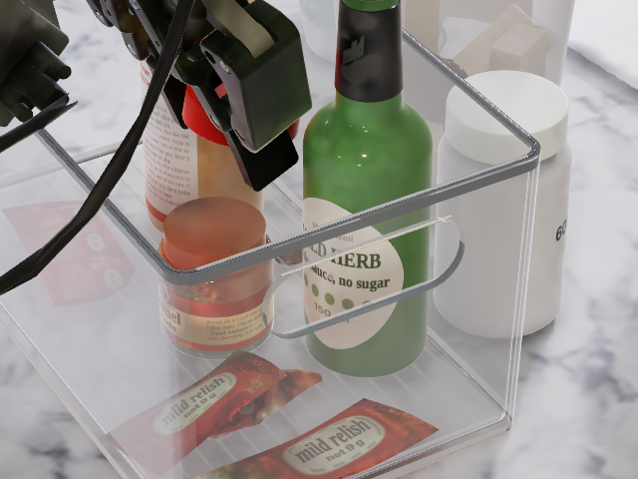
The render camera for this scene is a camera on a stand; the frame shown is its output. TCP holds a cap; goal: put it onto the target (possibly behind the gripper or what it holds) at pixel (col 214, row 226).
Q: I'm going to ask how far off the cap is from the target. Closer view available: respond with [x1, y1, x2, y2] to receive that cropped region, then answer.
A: [110, 50, 370, 310]
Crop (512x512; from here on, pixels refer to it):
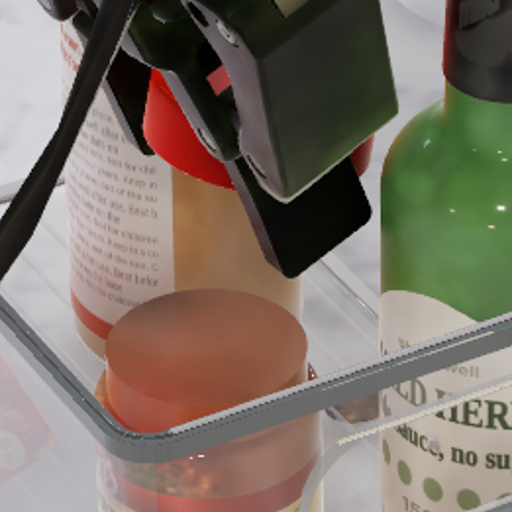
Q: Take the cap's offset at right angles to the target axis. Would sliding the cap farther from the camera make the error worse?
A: Yes
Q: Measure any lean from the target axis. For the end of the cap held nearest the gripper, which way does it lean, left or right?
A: right
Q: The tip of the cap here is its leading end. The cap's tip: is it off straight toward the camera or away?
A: Toward, by 6°.
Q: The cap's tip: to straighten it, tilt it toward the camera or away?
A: Away, by 6°.
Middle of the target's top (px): [206, 346]
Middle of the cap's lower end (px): [256, 142]
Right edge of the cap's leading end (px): [371, 155]
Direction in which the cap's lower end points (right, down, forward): [-0.15, 0.86, 0.48]
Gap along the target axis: 40 mm
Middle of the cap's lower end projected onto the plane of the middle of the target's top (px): [260, 311]
